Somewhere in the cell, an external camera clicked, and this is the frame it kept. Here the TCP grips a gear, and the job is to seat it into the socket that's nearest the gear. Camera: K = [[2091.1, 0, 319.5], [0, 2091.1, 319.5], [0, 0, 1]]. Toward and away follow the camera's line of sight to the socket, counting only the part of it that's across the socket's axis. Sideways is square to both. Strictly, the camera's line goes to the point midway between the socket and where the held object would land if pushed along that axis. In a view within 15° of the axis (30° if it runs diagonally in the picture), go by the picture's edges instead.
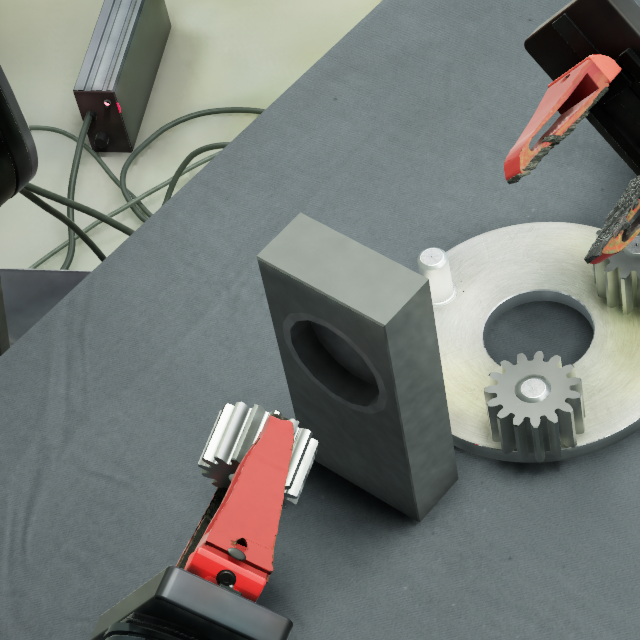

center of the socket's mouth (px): (334, 363)
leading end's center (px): (269, 428)
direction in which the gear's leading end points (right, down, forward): [0.34, -0.84, 0.42]
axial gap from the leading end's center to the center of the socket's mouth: 40.1 mm
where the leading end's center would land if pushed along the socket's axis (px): (332, 362)

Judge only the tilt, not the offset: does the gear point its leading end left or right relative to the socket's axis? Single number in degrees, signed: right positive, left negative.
-20

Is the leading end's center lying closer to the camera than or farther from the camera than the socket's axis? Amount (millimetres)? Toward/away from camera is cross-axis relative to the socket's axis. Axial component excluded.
0.4 mm farther
